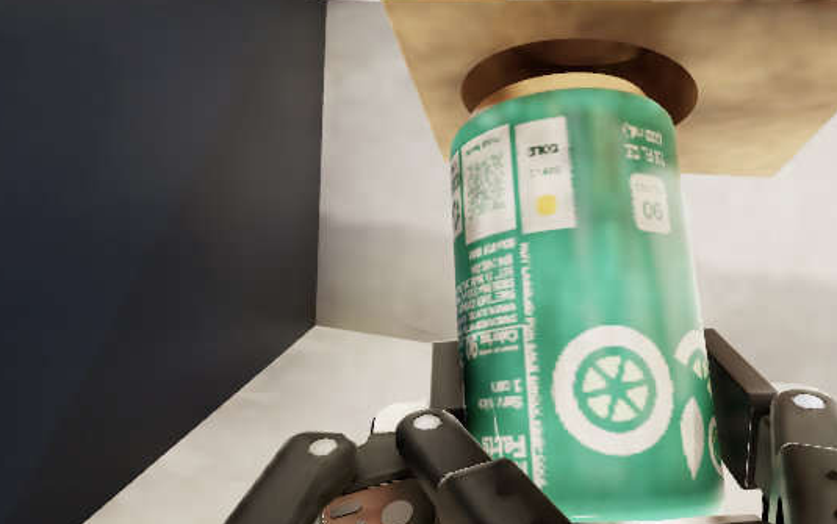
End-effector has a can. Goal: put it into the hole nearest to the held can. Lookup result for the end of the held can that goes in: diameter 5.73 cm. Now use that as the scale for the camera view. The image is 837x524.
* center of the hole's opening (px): (575, 101)
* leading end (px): (556, 117)
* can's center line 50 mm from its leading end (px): (573, 303)
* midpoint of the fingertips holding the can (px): (568, 362)
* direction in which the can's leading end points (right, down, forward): [-0.04, -0.97, 0.26]
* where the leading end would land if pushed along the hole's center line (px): (557, 101)
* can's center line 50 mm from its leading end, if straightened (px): (543, 304)
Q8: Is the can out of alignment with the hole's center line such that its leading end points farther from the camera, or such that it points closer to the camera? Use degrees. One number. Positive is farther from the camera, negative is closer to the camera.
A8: 1
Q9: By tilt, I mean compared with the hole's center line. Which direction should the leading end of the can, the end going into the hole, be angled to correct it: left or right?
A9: right
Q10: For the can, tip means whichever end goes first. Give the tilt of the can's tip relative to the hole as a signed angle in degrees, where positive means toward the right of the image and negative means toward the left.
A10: -8°
